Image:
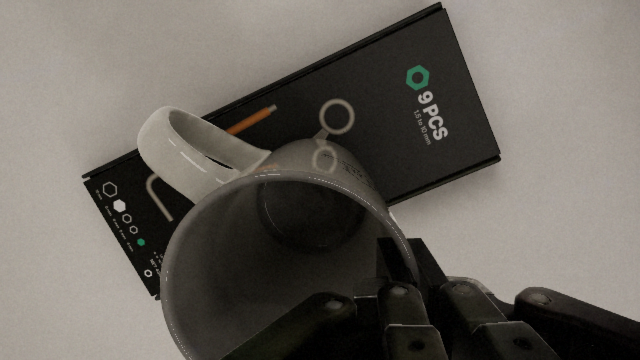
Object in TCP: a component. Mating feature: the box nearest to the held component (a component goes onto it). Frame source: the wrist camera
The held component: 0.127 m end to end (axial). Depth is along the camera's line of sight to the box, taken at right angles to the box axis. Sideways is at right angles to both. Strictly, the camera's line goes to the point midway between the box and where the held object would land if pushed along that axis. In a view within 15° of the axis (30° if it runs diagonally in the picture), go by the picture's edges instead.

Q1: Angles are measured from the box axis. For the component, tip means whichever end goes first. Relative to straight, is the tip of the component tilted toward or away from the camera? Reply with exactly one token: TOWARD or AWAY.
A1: AWAY

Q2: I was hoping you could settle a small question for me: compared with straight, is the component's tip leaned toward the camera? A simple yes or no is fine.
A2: No

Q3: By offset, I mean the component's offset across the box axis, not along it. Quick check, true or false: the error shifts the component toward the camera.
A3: False

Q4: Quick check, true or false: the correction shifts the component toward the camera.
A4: True

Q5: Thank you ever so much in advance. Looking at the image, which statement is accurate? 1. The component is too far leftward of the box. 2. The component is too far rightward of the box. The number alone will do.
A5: 2
